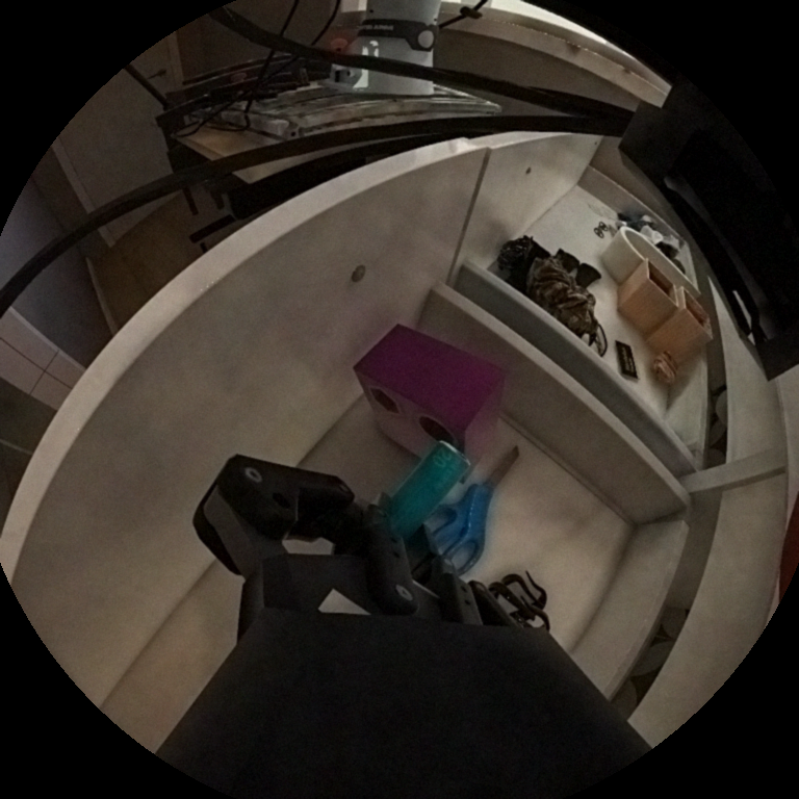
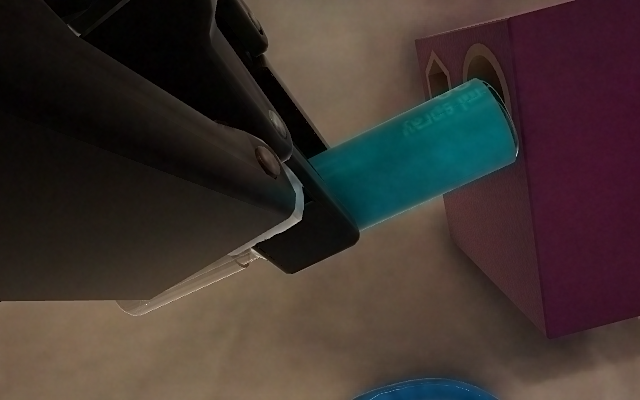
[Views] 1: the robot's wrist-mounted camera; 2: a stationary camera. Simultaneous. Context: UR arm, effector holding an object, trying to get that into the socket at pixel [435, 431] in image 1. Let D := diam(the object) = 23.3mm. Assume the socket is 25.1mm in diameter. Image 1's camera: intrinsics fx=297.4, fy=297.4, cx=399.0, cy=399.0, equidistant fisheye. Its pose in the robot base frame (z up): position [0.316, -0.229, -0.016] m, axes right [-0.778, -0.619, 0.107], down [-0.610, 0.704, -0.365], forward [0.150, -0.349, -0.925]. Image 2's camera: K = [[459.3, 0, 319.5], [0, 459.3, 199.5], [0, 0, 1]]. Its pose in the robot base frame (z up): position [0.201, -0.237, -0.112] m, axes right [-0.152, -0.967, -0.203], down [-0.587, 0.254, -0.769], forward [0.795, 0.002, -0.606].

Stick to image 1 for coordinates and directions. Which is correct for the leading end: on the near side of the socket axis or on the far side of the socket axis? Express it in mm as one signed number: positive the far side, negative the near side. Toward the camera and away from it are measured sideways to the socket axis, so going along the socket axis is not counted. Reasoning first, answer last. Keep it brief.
Image 1: leading end at (456, 451), socket at (435, 431)
Image 2: leading end at (500, 117), socket at (484, 99)
Let g be the gap along the axis, d the offset away from image 1's camera, and s the offset to the right in image 1
s ≈ 16.2 mm
In image 1 it looks 2.0 mm out along the axis: 0.94 g + 0.34 d - 0.02 s = 2.0
In image 2 it looks 5.2 mm across the axis (down is positive): 0.89 d + 0.45 s = 5.2
Solving: g = 3.3 mm, d = -2.3 mm
Final answer: -2.3

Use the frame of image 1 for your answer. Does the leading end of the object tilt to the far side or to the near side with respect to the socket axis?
Near side

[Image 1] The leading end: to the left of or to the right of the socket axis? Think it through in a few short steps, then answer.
Leading end at (456, 451), socket at (435, 431)
Gap along the axis ≈ 3.3 mm
Pushed straight in, it lands at (459, 447)
Its miss has a component of 28.1 px right
Scale that way ≈ 1.73 px/mm
Offset = 28.1 / 1.73 = 16.2 mm
Final answer: Right

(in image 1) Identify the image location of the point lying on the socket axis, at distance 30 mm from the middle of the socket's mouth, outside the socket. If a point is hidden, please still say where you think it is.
(404, 471)

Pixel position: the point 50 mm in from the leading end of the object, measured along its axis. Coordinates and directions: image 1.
(399, 519)

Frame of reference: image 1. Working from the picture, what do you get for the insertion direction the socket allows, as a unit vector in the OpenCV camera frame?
[0.62, -0.70, 0.35]

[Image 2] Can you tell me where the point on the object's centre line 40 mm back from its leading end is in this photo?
(356, 184)

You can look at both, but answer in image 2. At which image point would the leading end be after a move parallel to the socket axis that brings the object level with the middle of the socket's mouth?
(512, 114)

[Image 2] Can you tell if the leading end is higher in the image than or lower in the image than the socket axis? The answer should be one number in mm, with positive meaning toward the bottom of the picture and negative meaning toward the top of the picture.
5.5

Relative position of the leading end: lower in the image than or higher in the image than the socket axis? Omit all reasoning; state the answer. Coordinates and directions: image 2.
Lower
